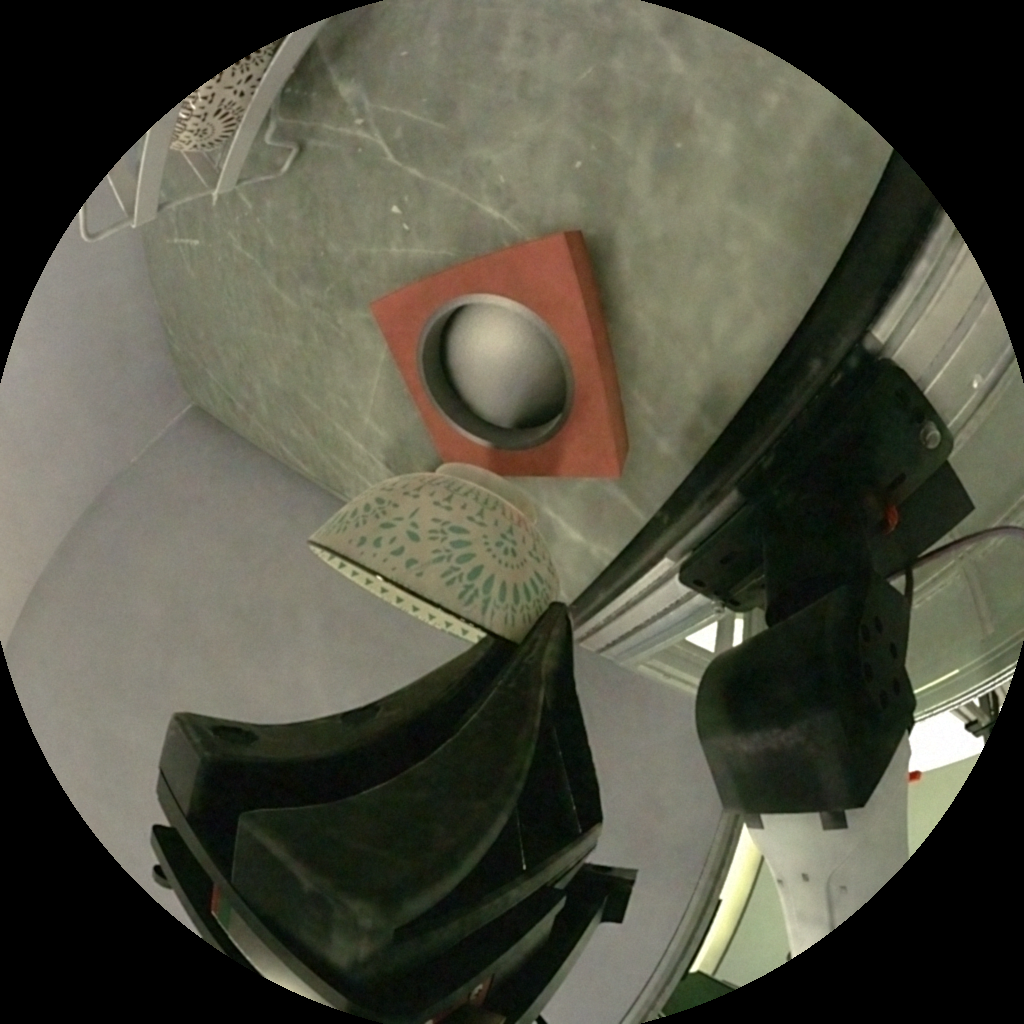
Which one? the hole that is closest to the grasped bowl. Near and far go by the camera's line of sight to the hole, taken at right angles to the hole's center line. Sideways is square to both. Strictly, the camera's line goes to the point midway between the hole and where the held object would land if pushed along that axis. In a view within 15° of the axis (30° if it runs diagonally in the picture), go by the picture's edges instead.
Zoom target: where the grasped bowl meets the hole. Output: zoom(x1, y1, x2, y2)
zoom(290, 230, 730, 670)
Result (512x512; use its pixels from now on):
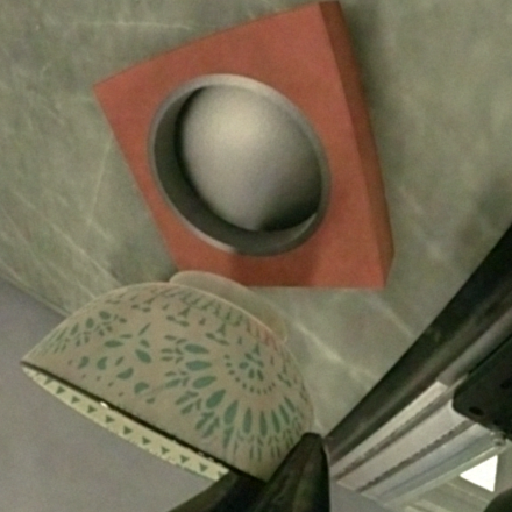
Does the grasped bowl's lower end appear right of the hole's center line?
Yes
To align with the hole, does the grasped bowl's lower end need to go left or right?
Left
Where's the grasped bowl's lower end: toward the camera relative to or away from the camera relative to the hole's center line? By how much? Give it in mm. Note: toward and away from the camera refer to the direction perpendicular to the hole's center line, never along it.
Away, 24.1 mm
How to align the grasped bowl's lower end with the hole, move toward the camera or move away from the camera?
Toward
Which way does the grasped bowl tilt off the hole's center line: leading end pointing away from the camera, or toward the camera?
Toward
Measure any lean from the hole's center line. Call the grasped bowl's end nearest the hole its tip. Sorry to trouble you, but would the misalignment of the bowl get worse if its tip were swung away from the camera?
No
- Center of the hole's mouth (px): (231, 173)
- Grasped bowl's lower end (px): (227, 311)
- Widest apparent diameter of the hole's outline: 184 px
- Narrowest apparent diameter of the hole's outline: 147 px
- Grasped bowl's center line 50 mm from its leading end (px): (171, 420)
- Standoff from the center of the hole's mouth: 41.0 mm
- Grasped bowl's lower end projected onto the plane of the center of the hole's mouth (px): (266, 254)
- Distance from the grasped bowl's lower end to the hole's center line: 43.0 mm
